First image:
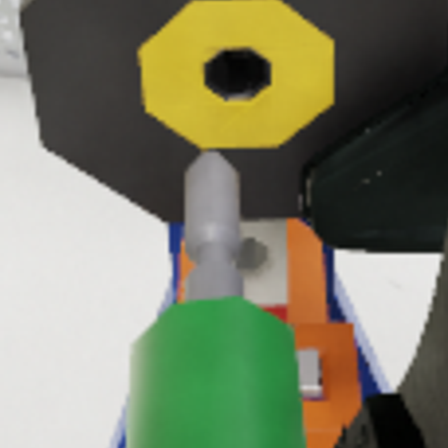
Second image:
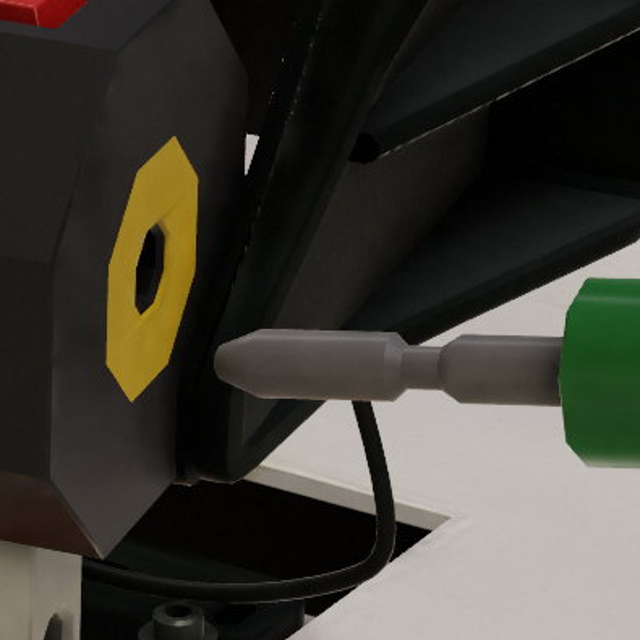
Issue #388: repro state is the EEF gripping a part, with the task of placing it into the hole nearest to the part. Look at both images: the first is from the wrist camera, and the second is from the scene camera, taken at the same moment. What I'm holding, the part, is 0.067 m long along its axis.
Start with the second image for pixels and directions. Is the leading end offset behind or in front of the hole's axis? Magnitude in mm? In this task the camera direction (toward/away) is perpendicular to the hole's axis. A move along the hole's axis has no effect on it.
In front, 0.6 mm

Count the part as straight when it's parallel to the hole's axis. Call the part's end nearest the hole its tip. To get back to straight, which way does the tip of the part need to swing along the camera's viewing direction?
Toward the camera

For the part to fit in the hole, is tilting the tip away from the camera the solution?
No

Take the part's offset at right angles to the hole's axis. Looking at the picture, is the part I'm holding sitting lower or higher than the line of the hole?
lower

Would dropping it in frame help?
No

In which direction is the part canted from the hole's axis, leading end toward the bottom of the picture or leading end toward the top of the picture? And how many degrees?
Down, 8 deg

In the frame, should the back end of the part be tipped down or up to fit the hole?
down

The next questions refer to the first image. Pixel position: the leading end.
(210, 160)

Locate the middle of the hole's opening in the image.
(237, 76)

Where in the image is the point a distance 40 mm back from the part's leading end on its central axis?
(217, 410)

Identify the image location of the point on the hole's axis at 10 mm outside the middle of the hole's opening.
(240, 132)

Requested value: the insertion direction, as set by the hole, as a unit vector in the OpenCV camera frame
[-0.03, -0.65, 0.76]

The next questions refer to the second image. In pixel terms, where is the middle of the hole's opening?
(151, 269)

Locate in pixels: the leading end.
(218, 362)

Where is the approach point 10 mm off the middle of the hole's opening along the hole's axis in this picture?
(259, 287)

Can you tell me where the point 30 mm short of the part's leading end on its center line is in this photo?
(547, 371)

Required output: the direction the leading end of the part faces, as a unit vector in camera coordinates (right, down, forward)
[-0.95, -0.02, 0.31]

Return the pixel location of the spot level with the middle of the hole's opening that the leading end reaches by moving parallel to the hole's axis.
(135, 347)

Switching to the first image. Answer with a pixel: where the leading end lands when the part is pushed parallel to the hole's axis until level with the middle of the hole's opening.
(209, 117)
